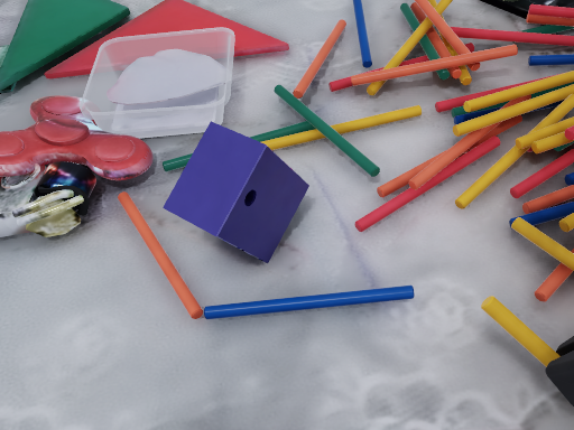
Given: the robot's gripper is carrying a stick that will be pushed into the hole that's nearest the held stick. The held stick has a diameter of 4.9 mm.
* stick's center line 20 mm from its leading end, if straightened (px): x=558, y=335
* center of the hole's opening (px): x=250, y=198
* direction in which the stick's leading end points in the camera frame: [-0.74, -0.67, 0.02]
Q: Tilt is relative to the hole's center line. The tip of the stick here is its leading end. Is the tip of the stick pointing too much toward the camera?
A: Yes
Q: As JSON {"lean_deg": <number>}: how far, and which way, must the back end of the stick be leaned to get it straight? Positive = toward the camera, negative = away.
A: {"lean_deg": 27}
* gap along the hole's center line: 83.3 mm
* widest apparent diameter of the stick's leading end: 17 px
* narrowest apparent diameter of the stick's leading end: 5 px
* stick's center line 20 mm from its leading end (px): x=540, y=349
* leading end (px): x=486, y=301
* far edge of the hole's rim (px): x=254, y=200
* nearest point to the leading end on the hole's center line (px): x=481, y=309
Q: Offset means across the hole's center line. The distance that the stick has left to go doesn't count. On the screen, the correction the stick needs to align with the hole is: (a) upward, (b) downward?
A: (b) downward
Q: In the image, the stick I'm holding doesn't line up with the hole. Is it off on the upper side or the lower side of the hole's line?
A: upper
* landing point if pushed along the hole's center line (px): x=255, y=191
